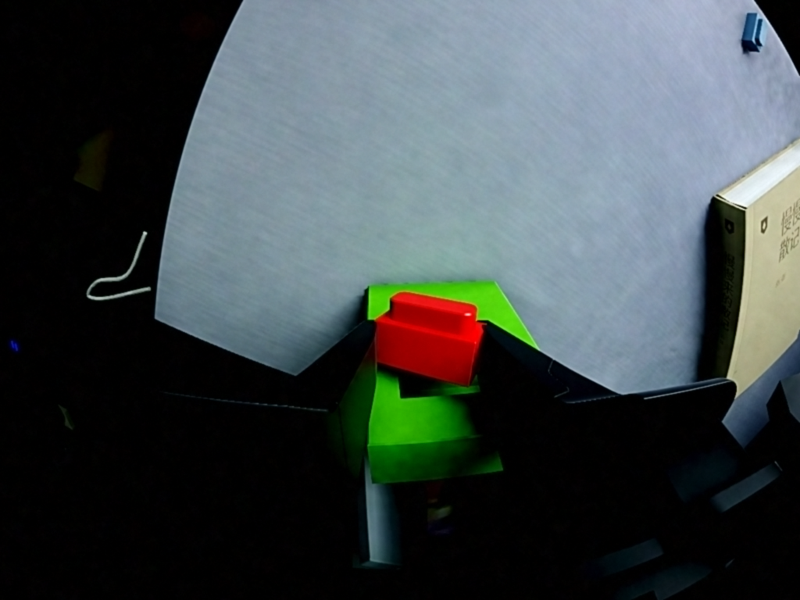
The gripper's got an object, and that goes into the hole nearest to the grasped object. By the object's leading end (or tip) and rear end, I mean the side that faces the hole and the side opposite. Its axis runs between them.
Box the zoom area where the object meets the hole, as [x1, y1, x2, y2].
[300, 210, 540, 450]
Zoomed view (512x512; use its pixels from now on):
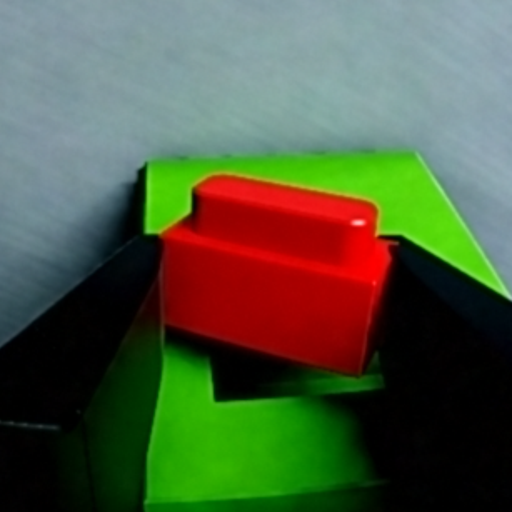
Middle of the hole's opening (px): [318, 357]
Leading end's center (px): [272, 328]
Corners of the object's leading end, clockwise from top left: [155, 323], [200, 285], [387, 331], [360, 380]
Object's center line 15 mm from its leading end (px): [278, 239]
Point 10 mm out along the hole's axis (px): [324, 309]
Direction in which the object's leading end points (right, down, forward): [-0.02, 0.94, 0.34]
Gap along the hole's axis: 6.0 mm
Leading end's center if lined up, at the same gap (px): [321, 329]
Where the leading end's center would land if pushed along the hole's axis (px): [270, 357]
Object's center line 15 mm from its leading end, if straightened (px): [276, 248]
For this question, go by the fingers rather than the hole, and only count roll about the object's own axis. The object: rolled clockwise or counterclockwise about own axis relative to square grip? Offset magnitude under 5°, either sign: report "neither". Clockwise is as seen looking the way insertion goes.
Clockwise
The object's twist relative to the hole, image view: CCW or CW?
CW
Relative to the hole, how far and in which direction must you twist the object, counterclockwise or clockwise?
Twist it 31° counterclockwise.
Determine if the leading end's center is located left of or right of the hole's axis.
Left
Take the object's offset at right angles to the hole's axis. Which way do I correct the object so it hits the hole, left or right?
right
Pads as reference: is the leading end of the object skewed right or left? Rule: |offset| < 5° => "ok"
ok
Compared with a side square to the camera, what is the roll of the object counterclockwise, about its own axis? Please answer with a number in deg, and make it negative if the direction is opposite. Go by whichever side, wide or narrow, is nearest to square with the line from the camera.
-21
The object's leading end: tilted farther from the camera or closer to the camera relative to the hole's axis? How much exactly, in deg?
10° closer
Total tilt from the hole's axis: 10°
